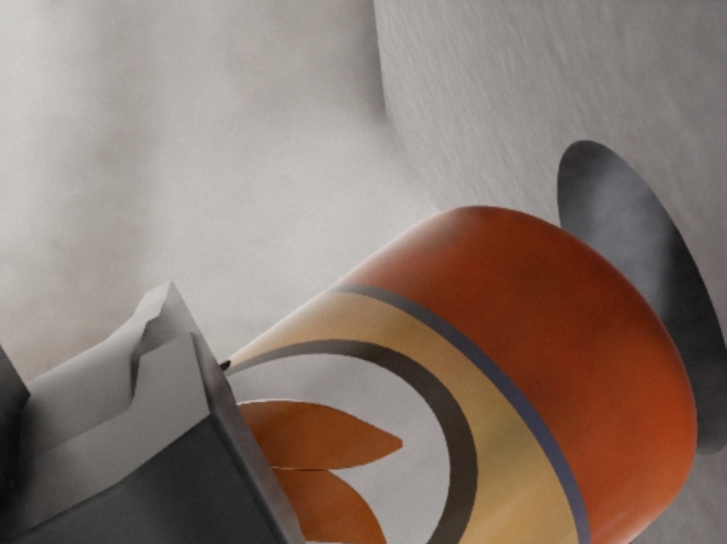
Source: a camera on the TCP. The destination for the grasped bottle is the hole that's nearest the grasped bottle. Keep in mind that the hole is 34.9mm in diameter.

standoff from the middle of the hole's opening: 14 mm
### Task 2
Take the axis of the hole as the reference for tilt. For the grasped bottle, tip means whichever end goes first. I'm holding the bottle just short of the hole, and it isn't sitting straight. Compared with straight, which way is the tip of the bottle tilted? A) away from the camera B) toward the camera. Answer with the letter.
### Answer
A
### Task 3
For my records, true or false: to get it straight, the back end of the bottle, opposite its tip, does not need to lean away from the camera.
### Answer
False
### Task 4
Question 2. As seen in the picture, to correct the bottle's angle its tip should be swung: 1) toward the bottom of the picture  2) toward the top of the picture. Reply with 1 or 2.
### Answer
1
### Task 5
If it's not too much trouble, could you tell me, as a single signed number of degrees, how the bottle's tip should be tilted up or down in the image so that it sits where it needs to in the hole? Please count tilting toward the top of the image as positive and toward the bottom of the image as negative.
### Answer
-14°
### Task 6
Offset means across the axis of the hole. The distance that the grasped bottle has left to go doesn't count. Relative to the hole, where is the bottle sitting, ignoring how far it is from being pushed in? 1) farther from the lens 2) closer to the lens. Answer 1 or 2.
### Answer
2
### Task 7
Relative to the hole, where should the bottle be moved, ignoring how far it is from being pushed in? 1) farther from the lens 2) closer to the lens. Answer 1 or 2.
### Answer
1
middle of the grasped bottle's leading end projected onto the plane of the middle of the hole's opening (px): (695, 289)
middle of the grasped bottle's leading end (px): (555, 348)
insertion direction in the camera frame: [0.92, -0.39, -0.05]
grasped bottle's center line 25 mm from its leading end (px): (358, 507)
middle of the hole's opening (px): (637, 298)
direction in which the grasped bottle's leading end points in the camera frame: [0.77, -0.55, 0.33]
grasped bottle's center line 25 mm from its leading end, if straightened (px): (301, 454)
